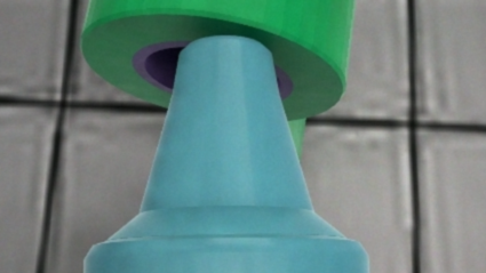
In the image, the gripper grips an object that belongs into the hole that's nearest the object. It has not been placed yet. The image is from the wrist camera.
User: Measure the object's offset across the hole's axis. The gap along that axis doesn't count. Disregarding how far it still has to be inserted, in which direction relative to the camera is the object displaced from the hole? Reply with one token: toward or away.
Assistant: toward
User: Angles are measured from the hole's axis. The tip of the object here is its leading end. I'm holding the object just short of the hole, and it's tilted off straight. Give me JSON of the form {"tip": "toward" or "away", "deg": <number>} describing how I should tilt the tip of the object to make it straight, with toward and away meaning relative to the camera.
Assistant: {"tip": "away", "deg": 5}
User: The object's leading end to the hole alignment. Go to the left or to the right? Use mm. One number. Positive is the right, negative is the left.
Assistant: -1
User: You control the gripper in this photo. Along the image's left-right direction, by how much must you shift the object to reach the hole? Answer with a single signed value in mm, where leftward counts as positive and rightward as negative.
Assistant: +1 mm
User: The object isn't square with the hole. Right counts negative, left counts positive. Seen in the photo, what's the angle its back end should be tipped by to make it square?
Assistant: 10°
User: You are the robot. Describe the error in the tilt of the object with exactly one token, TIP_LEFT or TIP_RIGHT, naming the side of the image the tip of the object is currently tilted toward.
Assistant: TIP_LEFT
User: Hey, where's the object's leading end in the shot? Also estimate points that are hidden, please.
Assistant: [225, 48]
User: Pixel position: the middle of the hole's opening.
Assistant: [212, 77]
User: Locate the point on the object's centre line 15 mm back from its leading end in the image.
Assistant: [226, 166]
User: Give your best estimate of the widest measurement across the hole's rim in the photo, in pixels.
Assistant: 138
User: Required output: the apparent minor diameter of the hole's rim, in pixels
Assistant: 51
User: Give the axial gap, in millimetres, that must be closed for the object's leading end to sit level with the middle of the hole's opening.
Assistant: 1 mm
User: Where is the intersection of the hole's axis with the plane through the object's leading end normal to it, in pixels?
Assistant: [211, 86]
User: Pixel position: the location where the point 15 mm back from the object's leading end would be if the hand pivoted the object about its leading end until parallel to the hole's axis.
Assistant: [206, 163]
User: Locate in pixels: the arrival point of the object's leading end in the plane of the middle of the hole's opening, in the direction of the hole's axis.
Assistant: [227, 38]
